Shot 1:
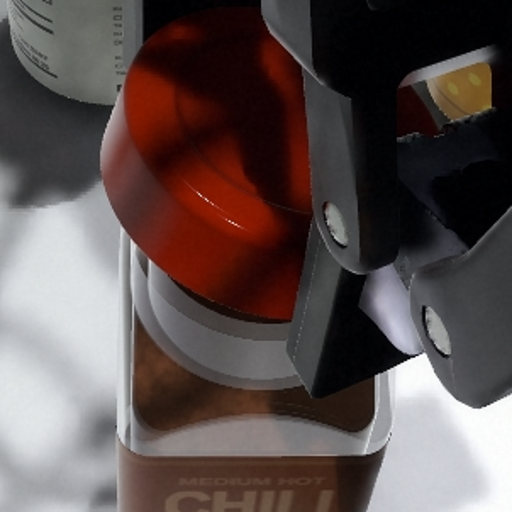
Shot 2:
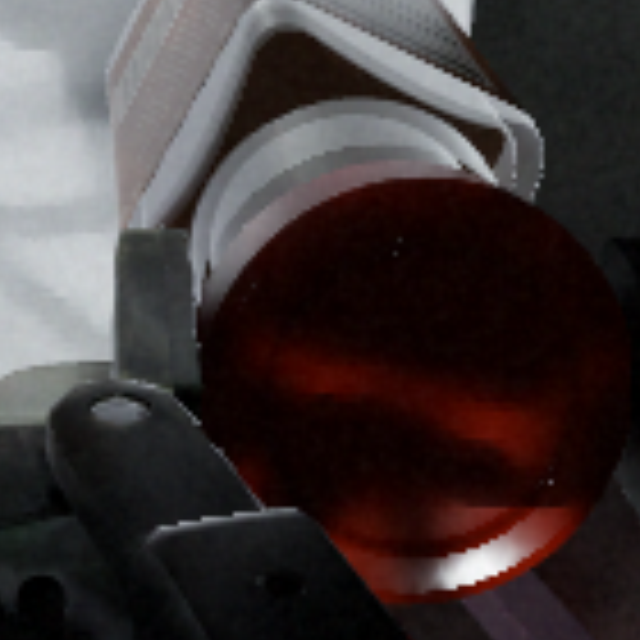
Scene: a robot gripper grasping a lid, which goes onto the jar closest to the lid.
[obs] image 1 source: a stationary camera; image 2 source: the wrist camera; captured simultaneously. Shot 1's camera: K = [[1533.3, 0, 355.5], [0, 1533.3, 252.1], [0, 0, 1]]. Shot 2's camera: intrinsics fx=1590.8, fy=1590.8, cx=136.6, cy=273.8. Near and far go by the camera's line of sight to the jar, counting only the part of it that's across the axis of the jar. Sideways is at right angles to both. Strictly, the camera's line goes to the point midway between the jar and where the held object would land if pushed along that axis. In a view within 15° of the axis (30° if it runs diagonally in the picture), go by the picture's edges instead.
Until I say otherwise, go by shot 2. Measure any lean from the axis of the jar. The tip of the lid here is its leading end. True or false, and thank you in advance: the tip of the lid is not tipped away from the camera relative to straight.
False

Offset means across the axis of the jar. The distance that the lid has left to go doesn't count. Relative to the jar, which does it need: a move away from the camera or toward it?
toward

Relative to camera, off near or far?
Far

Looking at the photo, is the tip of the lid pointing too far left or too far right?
It's pointing too far left.

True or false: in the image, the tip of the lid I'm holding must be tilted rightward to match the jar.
True

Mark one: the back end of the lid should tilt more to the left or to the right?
left
